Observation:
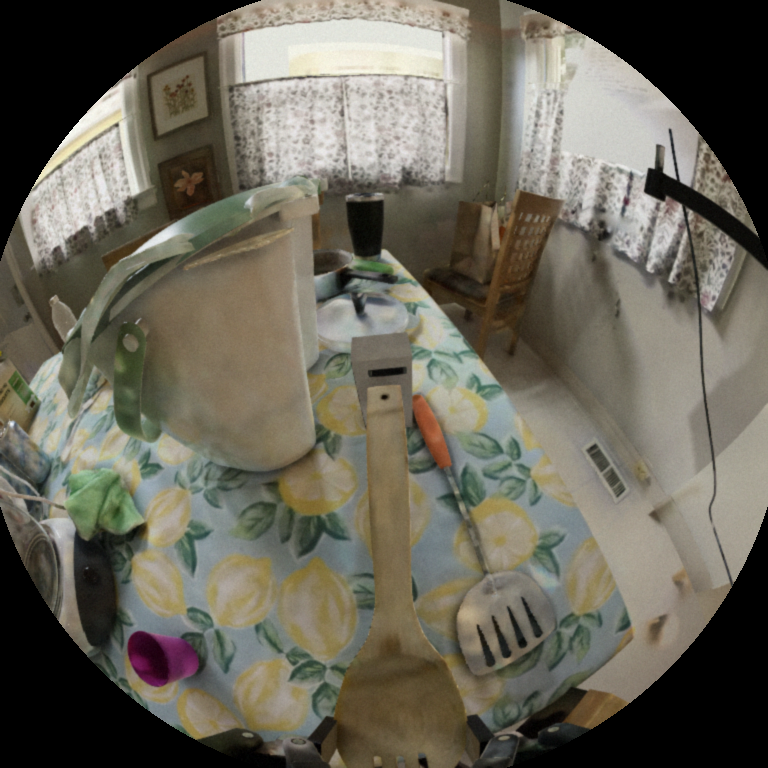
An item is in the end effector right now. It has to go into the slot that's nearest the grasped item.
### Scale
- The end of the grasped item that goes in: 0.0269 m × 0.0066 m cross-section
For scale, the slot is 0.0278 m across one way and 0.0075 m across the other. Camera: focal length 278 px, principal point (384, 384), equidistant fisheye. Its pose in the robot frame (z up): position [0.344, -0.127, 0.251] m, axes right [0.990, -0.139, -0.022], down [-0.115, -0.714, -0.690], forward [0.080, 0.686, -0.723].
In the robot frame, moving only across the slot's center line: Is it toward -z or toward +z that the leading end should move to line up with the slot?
-z

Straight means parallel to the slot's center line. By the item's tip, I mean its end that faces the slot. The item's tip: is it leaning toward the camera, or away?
away

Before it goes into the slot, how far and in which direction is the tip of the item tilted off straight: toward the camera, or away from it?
2.2° away from the camera

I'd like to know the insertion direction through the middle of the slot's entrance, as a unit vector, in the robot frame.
[0.08, 1.00, 0.00]

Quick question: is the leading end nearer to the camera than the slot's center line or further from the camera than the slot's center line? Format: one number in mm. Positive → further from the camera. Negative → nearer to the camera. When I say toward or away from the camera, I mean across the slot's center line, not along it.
-3

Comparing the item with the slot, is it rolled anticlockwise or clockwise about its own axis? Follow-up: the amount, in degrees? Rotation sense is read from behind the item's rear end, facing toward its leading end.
anticlockwise, 1.0°

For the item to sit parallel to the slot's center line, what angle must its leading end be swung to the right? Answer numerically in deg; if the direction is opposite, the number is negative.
-0.8

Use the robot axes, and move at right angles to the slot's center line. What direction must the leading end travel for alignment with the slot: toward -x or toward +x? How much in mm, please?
+x, 4 mm

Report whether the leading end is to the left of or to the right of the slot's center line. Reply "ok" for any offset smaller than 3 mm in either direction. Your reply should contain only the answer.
left

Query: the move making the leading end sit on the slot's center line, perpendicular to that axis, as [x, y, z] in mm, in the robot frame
[4.4, -0.4, -2.4]

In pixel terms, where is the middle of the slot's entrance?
(387, 372)

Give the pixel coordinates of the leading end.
(383, 387)

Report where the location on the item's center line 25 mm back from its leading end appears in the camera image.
(384, 411)

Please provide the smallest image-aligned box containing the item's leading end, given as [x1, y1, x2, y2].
[367, 383, 399, 391]

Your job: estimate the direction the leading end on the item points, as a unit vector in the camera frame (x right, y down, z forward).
[-0.04, -0.70, 0.72]

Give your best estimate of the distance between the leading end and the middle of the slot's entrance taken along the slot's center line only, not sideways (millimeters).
20 mm

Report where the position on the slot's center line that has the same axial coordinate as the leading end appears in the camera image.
(389, 389)

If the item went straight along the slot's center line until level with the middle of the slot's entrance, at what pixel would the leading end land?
(382, 370)

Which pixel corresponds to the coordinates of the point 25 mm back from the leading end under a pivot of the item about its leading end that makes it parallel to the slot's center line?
(385, 412)

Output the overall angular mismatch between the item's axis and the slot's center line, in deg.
2.3°
